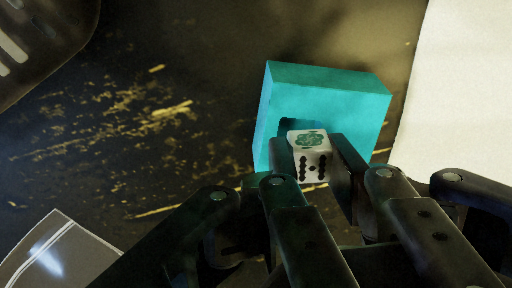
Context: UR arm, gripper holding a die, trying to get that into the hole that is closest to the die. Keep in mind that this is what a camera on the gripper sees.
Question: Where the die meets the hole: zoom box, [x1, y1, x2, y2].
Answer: [240, 70, 360, 190]
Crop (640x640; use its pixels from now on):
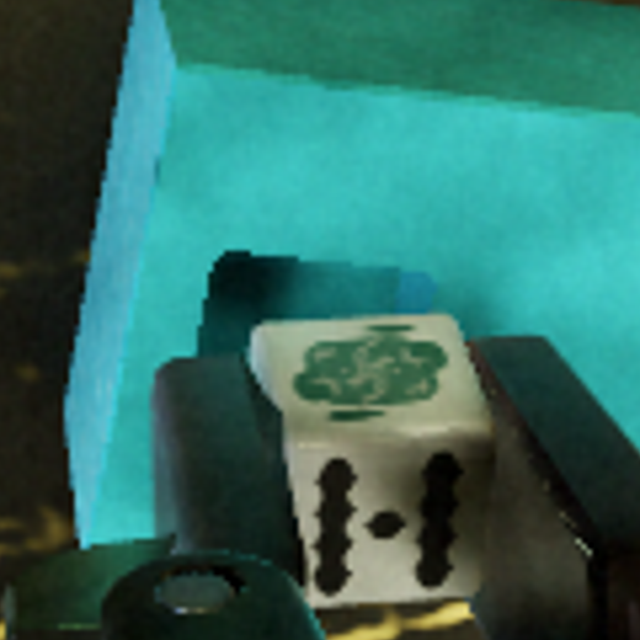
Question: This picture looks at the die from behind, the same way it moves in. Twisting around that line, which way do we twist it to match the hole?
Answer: Clockwise.
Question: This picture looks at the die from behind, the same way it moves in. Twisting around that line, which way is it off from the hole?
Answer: Counterclockwise.
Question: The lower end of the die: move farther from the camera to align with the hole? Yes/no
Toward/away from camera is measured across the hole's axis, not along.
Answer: No
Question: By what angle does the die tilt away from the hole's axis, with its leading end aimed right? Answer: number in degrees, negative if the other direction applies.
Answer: 0
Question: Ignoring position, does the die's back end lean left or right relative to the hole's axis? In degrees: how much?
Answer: 0°
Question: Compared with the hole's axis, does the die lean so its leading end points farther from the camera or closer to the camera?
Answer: Closer
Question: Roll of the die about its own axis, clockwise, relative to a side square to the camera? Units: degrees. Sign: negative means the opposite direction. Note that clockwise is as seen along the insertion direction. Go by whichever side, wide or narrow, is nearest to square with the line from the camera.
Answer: 18
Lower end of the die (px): (346, 397)
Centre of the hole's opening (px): (305, 360)
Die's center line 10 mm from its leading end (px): (371, 472)
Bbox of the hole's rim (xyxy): [175, 249, 441, 465]
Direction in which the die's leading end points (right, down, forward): [-0.09, -0.56, 0.82]
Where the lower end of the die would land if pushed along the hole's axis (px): (340, 377)
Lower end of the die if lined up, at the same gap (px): (311, 380)
